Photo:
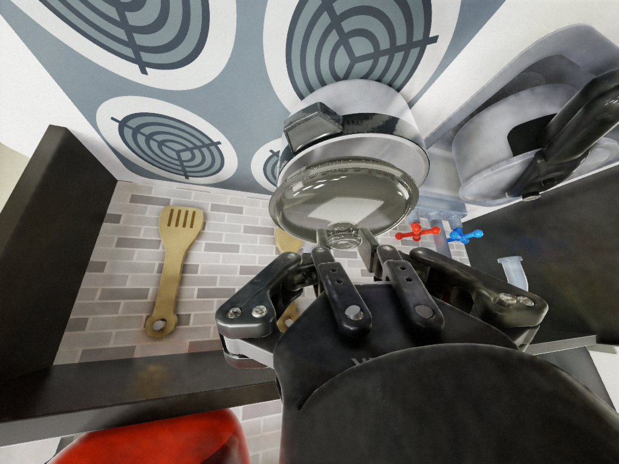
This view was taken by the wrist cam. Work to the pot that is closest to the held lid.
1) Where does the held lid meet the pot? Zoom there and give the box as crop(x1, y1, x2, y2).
crop(190, 10, 500, 320)
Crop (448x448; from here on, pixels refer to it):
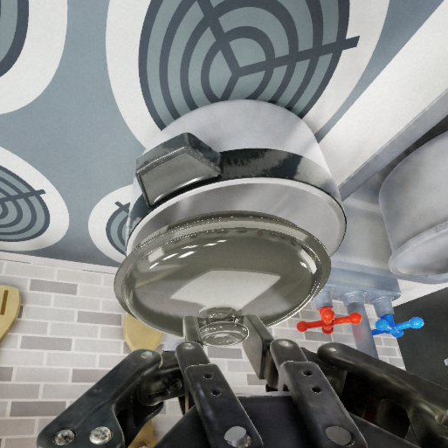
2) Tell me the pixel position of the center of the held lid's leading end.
[216, 279]
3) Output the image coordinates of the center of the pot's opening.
[229, 259]
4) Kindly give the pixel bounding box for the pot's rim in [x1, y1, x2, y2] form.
[132, 183, 339, 299]
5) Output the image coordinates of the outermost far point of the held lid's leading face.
[221, 318]
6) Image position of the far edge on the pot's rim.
[231, 298]
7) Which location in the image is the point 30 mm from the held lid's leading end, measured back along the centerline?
[220, 324]
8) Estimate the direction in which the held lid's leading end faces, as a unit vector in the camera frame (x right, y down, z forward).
[-0.02, -0.91, 0.42]
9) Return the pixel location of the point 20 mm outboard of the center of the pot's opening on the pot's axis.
[232, 289]
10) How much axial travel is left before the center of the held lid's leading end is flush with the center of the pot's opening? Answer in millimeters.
10.0 mm
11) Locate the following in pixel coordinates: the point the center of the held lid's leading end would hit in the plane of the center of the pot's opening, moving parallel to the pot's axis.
[215, 265]
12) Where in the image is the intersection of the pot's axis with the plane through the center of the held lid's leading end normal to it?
[230, 274]
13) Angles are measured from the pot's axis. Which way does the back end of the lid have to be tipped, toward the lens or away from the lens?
Away from the lens
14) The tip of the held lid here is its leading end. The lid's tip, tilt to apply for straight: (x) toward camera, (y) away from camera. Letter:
x
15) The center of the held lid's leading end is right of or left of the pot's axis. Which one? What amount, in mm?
left, 9.0 mm
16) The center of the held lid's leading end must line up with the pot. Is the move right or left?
right
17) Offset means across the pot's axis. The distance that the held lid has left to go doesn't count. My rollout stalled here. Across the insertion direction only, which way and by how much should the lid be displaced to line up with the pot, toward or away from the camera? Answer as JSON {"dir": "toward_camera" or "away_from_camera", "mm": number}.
{"dir": "toward_camera", "mm": 4.6}
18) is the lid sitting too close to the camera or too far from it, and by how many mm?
too far from the camera, 4.6 mm
